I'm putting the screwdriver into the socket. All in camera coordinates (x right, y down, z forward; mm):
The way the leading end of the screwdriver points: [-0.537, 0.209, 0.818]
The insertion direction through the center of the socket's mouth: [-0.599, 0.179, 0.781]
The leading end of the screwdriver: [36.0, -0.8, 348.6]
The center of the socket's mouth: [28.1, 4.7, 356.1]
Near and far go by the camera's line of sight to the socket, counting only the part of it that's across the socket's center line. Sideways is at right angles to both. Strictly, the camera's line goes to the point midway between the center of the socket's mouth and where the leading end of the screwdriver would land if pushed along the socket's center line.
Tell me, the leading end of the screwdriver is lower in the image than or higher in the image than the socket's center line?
Higher

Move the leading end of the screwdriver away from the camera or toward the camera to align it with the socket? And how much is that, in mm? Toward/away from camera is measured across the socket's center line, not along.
2 mm toward

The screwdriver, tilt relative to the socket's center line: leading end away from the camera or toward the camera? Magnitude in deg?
4 deg away

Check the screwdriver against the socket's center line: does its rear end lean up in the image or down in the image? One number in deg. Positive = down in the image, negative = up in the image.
-2
